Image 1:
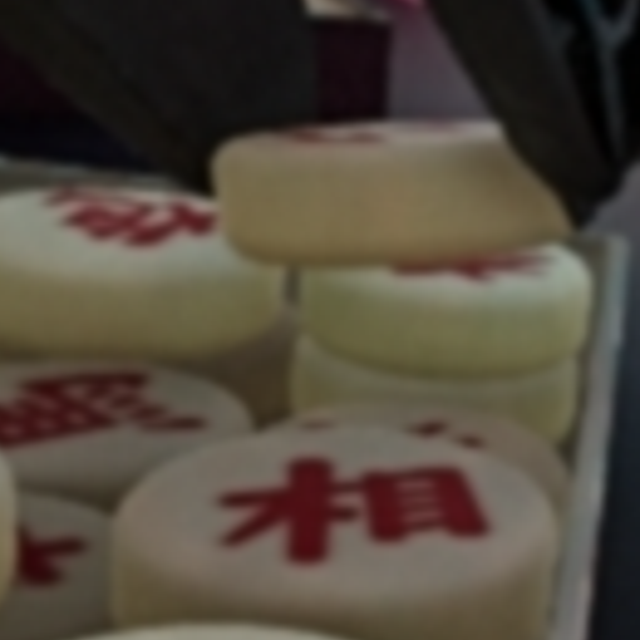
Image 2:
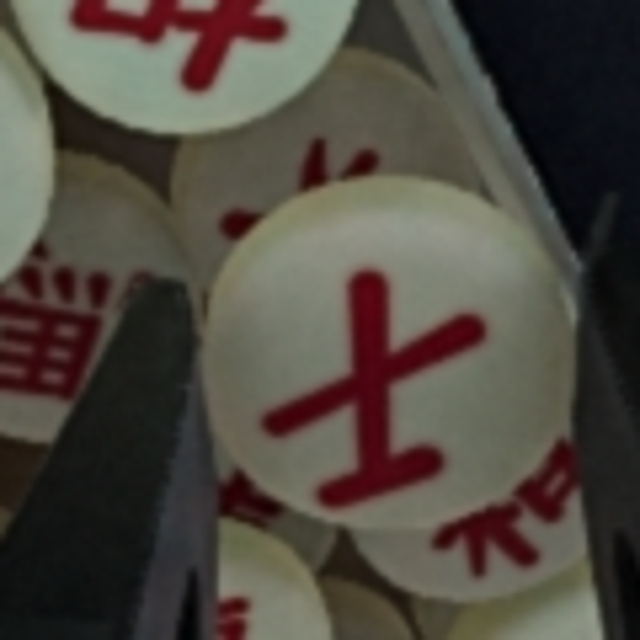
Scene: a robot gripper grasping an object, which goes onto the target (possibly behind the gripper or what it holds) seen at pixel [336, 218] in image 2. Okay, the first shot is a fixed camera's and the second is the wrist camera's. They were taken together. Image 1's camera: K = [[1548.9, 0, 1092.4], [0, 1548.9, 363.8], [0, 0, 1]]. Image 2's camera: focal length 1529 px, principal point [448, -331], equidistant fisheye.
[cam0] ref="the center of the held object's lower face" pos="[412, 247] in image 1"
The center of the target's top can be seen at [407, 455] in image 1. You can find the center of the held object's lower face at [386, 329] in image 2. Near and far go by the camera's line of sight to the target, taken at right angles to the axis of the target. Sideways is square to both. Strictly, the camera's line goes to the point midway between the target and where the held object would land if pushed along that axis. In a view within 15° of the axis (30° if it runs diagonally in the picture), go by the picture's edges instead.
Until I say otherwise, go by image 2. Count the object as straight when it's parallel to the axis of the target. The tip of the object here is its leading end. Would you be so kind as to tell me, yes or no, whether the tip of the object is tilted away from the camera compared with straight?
Yes
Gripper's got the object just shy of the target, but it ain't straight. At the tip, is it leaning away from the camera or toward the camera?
Away
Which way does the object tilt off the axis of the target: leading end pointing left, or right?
right
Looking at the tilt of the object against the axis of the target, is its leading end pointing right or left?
right
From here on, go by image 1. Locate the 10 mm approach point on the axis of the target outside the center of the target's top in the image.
[414, 344]
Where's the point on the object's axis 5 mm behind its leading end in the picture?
[406, 185]
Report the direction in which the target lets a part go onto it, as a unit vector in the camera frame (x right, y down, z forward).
[-0.20, 0.93, 0.31]
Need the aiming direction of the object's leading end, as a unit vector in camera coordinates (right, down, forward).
[0.01, 0.97, 0.22]
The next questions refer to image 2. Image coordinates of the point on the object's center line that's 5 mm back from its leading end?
[388, 360]
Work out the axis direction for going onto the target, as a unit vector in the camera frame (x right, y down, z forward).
[-0.28, -0.09, 0.95]
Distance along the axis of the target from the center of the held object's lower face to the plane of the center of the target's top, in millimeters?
18.6 mm
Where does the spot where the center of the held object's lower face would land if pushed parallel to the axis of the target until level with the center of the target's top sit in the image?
[333, 225]
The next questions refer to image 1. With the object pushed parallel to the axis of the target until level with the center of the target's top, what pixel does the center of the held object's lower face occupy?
[399, 456]
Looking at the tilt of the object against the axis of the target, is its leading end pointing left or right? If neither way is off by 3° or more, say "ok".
right
